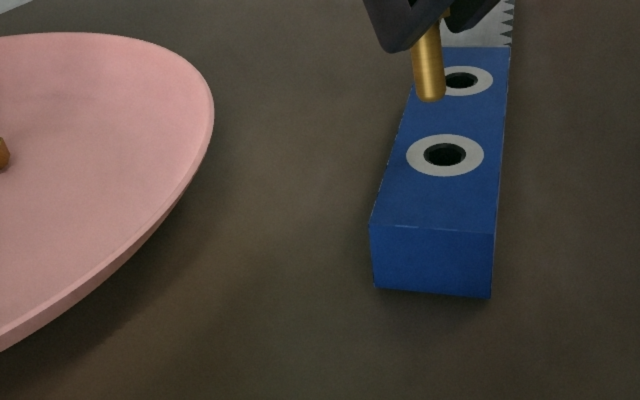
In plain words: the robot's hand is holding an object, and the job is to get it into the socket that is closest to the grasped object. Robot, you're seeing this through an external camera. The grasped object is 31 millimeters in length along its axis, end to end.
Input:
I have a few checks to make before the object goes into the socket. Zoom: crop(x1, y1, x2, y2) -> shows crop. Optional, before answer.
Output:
crop(340, 0, 550, 210)
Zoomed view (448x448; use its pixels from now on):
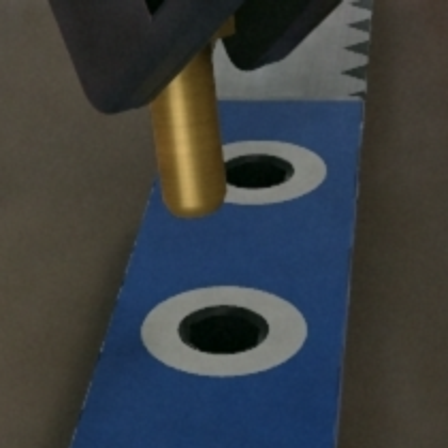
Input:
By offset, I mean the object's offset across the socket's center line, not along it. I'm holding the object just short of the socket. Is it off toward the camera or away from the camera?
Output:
It's off away from the camera.
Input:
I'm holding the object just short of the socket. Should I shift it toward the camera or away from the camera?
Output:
I should shift it toward the camera.
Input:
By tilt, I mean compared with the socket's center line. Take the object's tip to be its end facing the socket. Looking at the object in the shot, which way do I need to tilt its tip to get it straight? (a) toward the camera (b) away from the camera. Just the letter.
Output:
b
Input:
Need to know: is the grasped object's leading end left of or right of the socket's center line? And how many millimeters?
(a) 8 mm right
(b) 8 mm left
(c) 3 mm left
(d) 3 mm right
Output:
c
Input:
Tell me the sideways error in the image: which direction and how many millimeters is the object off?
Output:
Left, 3 mm
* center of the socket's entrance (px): (222, 329)
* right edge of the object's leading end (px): (227, 206)
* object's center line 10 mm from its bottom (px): (187, 132)
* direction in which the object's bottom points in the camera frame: [0.19, 0.89, 0.42]
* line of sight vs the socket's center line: 56.5°
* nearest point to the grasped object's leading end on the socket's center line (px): (222, 225)
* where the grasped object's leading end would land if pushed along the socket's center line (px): (197, 312)
